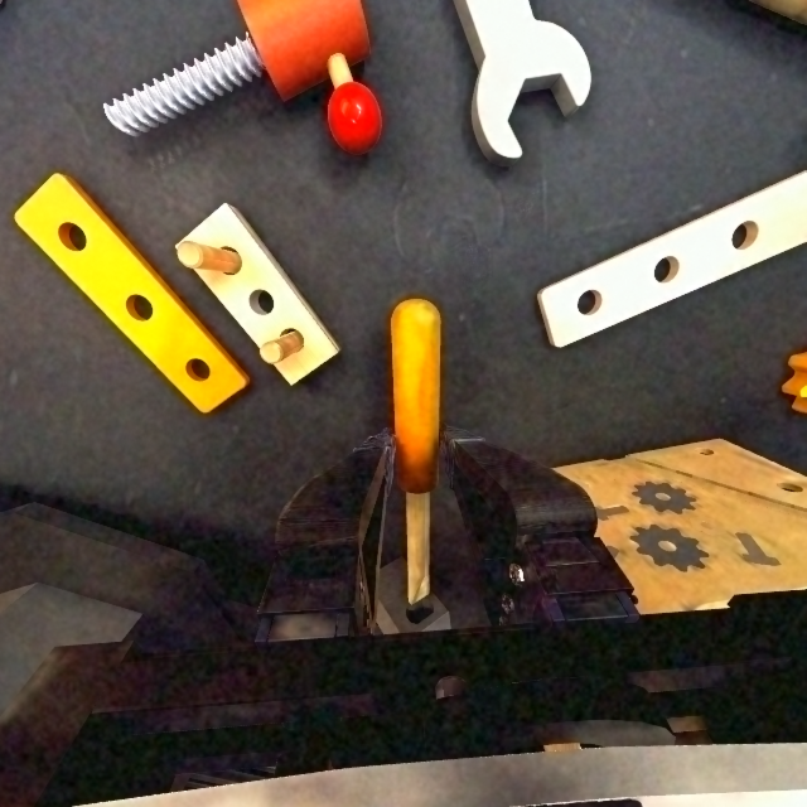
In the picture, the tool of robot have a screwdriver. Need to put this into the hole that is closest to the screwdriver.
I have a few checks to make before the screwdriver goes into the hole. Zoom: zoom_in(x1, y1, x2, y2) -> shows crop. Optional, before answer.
zoom_in(350, 530, 480, 660)
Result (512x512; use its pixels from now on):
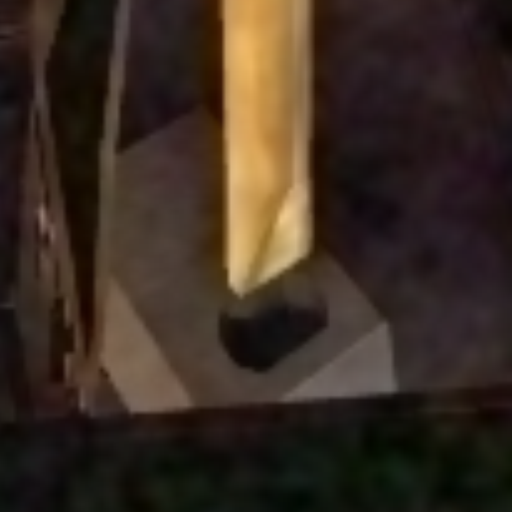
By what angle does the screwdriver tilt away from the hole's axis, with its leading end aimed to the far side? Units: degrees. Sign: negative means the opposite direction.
+1
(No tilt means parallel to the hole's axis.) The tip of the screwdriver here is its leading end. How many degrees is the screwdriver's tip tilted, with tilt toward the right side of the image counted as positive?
-6°
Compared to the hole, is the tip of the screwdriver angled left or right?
Left.
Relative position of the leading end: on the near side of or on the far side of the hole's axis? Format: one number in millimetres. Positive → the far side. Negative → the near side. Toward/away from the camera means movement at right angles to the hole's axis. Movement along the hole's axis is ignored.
+6.7
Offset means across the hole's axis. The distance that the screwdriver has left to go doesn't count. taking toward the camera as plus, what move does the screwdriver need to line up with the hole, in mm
+6.7 mm
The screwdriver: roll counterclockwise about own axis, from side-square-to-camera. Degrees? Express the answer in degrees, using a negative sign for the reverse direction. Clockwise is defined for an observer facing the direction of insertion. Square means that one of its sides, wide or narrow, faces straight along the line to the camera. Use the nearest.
+35
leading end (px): [269, 268]
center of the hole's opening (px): [272, 318]
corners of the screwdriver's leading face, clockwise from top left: [226, 282], [296, 237], [311, 255], [240, 301]
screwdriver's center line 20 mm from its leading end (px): [268, 162]
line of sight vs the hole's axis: 38°
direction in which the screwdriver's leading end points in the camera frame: [0.02, 0.94, 0.35]
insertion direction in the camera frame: [0.13, 0.93, 0.33]
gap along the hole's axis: 0.8 mm
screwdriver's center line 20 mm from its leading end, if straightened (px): [253, 161]
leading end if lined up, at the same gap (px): [272, 313]
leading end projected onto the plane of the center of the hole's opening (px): [270, 273]
